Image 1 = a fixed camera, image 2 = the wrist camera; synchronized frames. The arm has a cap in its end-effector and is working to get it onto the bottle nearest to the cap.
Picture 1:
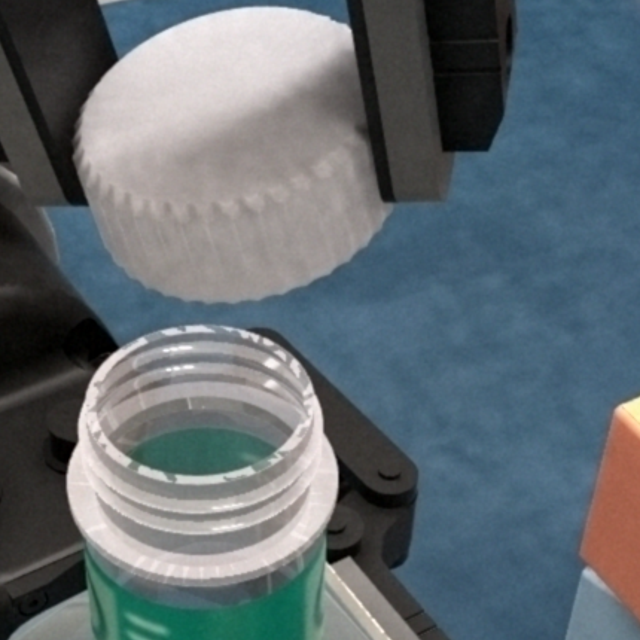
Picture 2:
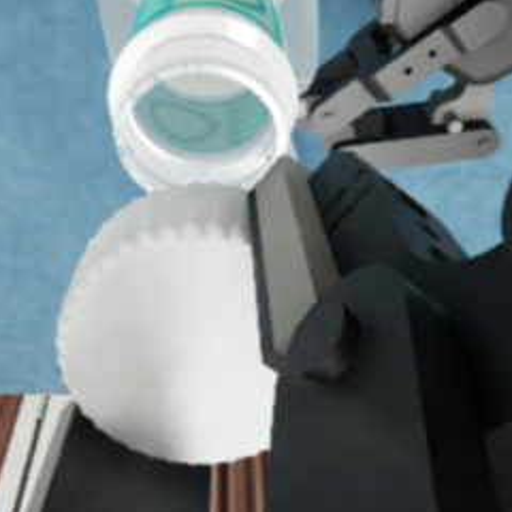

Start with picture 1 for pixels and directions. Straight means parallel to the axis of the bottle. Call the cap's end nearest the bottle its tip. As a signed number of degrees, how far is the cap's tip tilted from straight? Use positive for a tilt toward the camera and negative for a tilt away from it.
-6°
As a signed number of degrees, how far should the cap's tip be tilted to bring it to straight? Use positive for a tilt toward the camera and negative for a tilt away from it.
+6°
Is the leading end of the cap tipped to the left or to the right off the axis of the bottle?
right
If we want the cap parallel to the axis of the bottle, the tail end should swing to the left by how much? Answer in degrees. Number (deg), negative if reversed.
-12
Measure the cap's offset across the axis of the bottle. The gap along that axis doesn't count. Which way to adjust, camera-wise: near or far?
Near.
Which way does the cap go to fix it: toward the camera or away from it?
Toward the camera, 4.5 mm.
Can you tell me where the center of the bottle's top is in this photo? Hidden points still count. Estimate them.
(199, 400)
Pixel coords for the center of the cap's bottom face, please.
(249, 191)
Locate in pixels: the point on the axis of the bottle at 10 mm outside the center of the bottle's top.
(197, 343)
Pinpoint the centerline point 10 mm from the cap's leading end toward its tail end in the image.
(231, 127)
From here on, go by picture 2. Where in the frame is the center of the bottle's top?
(201, 141)
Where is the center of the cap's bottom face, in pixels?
(205, 296)
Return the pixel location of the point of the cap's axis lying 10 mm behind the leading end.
(202, 338)
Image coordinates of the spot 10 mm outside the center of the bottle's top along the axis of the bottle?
(199, 173)
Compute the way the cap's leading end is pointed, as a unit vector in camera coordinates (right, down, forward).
[-0.04, -0.33, 0.94]
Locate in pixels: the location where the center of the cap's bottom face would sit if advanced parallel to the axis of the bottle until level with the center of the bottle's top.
(209, 178)
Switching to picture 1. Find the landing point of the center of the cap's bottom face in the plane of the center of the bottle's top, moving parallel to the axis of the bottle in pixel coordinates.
(249, 376)
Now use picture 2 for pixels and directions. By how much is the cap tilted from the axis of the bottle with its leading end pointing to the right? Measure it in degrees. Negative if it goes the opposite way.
1
